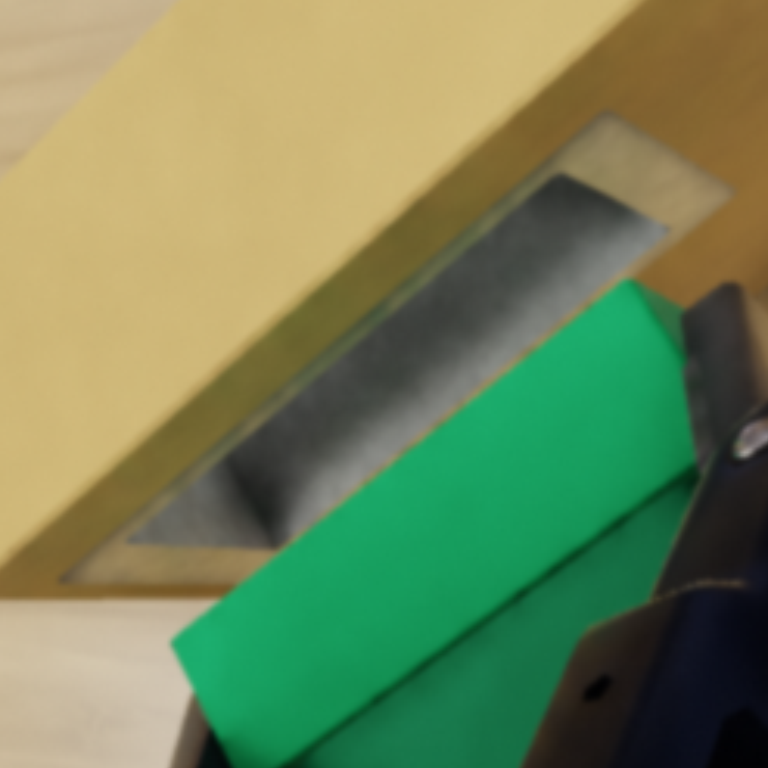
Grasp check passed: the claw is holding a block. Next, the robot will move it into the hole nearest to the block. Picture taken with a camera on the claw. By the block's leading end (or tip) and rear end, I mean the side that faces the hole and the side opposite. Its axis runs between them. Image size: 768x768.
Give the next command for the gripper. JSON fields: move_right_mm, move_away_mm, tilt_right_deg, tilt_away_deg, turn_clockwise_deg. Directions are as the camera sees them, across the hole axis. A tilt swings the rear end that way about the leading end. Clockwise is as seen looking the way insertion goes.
{"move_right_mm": 0.9, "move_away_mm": 2.5, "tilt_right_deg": 1, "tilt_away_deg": 3, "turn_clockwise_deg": -1}
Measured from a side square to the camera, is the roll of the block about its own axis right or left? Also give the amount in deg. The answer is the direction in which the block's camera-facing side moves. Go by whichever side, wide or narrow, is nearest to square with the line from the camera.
Left, 20°
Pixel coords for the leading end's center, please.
(453, 488)
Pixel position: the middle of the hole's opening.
(399, 385)
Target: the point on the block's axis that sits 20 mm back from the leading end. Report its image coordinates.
(544, 643)
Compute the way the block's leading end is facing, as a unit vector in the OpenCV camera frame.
[-0.45, -0.81, 0.38]
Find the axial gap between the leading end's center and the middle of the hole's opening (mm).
14.5 mm
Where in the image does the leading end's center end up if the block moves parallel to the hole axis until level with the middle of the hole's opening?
(388, 382)
